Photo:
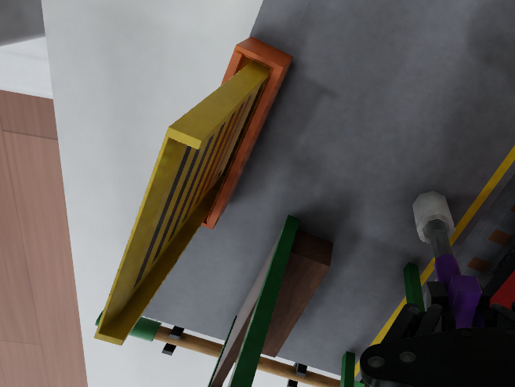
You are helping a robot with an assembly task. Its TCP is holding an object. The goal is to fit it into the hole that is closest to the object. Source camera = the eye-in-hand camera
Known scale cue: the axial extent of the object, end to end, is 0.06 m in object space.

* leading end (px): (437,233)
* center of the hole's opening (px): (436,229)
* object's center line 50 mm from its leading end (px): (455,302)
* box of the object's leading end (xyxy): [431, 228, 444, 238]
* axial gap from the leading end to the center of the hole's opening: 0.000 m
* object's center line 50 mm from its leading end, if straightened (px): (455,302)
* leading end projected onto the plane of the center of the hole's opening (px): (437,233)
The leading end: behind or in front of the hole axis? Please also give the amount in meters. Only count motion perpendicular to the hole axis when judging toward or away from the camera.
behind, 0.003 m
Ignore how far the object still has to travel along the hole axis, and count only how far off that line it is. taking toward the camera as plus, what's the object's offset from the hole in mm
-3 mm
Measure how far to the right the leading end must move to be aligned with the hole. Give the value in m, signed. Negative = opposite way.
0.000
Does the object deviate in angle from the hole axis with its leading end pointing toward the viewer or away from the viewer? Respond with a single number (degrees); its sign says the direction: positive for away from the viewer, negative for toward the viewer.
0
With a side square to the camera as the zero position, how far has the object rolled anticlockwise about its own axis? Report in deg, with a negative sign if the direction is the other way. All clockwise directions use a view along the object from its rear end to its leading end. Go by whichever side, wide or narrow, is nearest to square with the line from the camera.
-23
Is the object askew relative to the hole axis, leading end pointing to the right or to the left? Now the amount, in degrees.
0 degrees
